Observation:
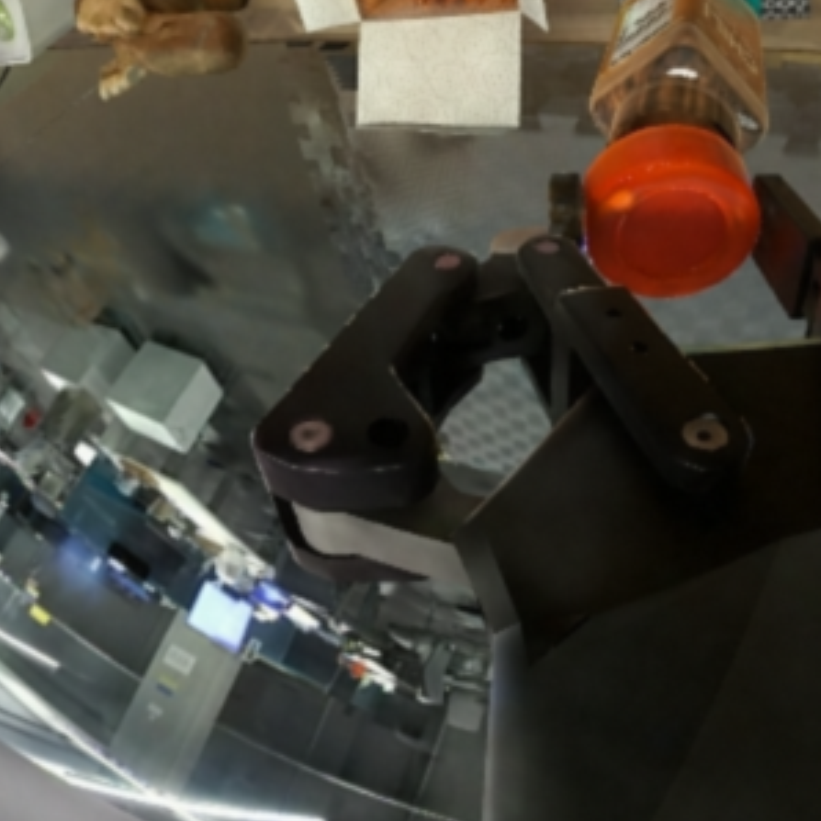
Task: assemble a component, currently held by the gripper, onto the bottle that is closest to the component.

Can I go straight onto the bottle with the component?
Not yet. Swing the component's rear end 13° left and 3° away from the camera, pivoting on its leading end. Then push it straight on.

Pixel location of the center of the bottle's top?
[671, 164]

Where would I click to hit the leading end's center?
[665, 198]

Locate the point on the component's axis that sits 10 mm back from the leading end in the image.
[671, 222]

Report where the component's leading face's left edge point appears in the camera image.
[579, 197]

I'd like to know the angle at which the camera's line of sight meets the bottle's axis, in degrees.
37°

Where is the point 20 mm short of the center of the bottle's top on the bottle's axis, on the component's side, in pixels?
[664, 211]

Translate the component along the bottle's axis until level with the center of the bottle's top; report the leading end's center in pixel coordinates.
[670, 165]

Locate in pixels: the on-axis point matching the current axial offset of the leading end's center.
[666, 196]

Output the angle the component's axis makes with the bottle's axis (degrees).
14°
